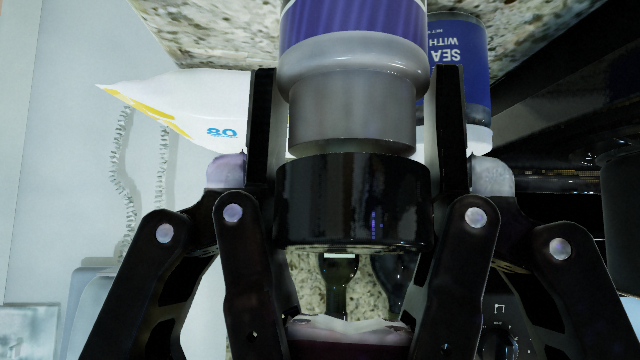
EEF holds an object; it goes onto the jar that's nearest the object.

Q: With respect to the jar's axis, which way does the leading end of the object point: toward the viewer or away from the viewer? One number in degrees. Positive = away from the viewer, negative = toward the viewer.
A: 7

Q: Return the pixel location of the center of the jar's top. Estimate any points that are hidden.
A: (351, 153)

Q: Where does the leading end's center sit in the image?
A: (351, 176)

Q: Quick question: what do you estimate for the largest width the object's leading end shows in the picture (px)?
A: 154

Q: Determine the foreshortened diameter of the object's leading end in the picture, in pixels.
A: 42

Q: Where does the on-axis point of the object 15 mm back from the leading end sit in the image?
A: (351, 227)

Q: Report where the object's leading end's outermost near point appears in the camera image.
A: (351, 151)

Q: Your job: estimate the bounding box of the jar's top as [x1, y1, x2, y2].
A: [287, 138, 416, 164]

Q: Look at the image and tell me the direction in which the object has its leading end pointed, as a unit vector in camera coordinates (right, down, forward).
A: [0.02, -0.97, 0.25]

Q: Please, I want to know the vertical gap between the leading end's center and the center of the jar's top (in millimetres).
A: 7.4

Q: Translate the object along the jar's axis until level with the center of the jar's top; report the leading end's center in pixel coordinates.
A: (351, 152)

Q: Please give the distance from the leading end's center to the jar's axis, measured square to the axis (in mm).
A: 2.3
